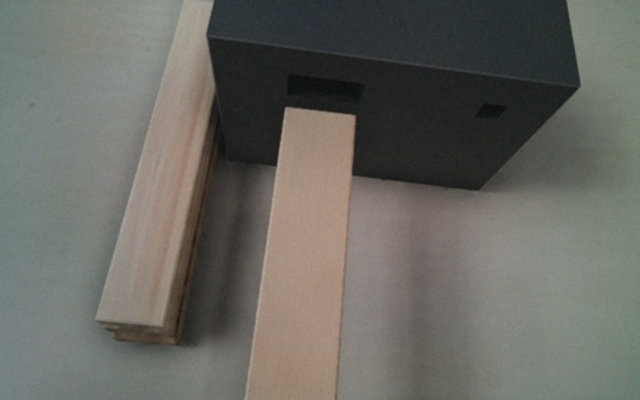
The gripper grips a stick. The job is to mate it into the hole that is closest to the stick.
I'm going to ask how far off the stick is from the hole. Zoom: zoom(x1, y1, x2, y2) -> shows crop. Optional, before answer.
zoom(170, 40, 510, 380)
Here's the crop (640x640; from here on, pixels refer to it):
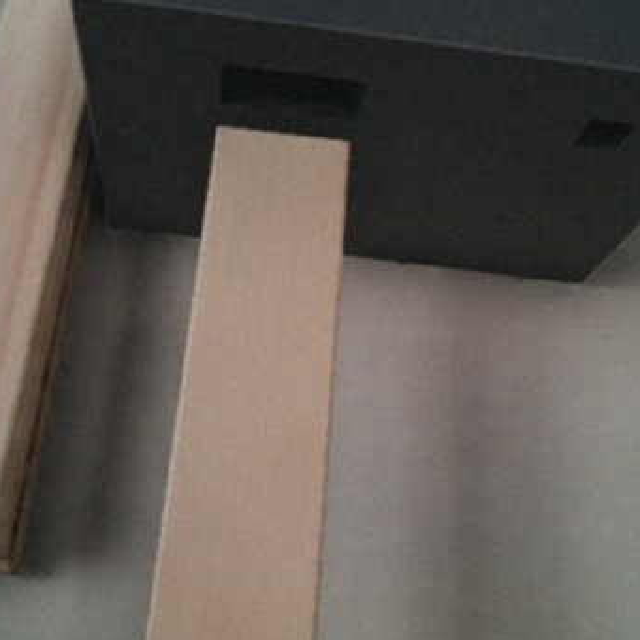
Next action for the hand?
It's lined up and straight, so guide it straight in.
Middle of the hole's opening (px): (291, 93)
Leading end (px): (282, 145)
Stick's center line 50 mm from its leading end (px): (240, 540)
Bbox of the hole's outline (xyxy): [219, 63, 367, 121]
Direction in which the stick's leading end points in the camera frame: [0.09, -0.91, 0.39]
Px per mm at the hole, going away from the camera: 4.7
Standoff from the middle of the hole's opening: 8.2 mm
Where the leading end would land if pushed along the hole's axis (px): (287, 93)
